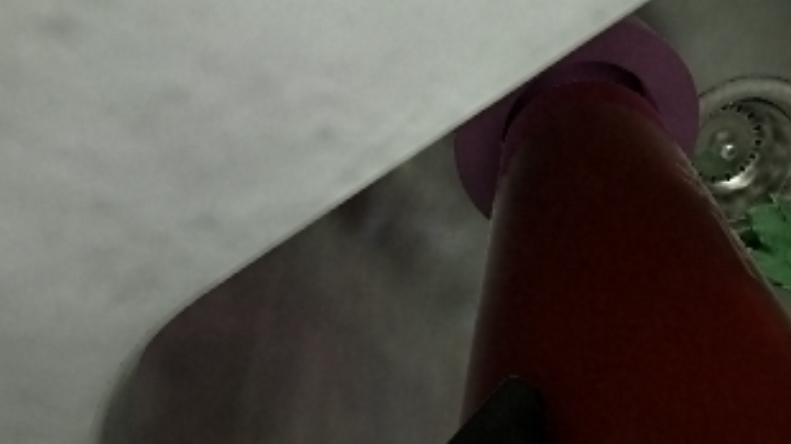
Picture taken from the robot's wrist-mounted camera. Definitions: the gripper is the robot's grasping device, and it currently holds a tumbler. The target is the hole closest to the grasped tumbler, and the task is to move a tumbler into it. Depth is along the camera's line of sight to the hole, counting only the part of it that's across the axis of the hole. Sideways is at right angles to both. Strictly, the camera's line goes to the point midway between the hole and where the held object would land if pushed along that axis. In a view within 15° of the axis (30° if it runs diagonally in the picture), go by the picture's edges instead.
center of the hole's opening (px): [583, 137]
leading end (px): [585, 152]
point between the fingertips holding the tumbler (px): [508, 428]
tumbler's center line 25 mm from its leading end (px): [593, 192]
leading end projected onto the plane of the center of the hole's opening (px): [576, 132]
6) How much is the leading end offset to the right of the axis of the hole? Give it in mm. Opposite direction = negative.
-2.0
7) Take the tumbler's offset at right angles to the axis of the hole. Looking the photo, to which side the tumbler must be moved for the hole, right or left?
Right
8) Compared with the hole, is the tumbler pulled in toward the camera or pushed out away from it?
Pulled in
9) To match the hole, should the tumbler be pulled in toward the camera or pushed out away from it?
Pushed out
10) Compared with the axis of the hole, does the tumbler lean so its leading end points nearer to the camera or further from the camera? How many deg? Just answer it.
1° nearer
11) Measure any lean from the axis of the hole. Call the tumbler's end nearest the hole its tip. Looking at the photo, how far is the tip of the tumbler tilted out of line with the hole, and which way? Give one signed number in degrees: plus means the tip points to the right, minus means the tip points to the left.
6°
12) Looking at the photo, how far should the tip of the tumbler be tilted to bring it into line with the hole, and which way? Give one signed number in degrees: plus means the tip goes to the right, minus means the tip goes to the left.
-6°
